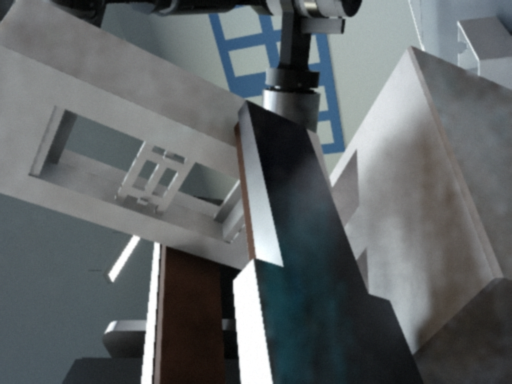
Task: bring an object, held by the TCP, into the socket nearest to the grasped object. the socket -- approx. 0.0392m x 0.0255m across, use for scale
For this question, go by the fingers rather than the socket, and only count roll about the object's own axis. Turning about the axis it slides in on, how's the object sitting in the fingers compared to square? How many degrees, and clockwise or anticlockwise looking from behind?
3.1 degrees anticlockwise
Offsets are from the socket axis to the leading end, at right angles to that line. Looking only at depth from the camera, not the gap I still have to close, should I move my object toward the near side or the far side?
Toward the far side.
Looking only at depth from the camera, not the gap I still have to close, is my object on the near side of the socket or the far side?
It's on the near side.
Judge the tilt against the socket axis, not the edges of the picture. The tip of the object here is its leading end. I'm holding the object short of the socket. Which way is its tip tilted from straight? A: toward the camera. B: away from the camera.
B
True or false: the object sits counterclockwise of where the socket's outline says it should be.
True.
